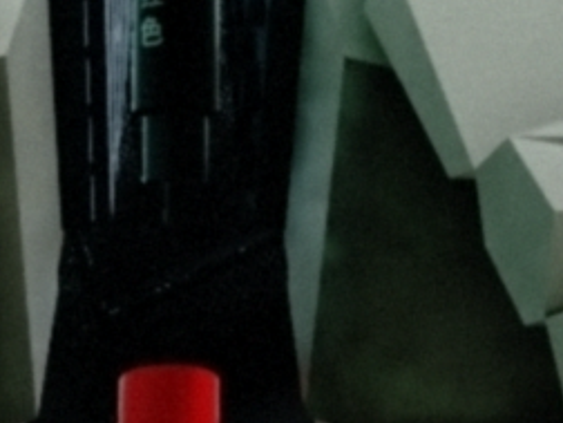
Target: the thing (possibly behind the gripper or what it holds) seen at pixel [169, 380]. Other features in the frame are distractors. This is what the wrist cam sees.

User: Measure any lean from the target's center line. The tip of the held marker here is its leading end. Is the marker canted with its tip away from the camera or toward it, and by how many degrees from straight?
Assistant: Tip away from the camera, 24°
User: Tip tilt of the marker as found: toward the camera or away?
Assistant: As found, the tip is tilted 24° away from the camera.
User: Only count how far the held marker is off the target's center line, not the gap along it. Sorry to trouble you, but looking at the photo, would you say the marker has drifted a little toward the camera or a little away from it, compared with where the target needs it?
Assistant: toward
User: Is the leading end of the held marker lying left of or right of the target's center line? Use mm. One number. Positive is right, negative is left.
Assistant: 0.2
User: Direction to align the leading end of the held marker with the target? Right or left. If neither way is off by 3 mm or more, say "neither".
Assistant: neither
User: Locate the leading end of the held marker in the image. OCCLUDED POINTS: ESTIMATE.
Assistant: (174, 228)
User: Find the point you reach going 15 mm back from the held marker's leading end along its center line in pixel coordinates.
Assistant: (175, 80)
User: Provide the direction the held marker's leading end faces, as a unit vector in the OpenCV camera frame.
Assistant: [0.00, 0.96, -0.27]
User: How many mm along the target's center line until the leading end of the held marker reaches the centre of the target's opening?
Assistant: 12.9 mm
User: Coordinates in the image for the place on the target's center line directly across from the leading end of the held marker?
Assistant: (171, 253)
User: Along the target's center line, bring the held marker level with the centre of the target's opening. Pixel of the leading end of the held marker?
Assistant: (171, 360)
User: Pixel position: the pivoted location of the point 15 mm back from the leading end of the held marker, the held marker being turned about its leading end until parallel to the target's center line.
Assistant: (176, 101)
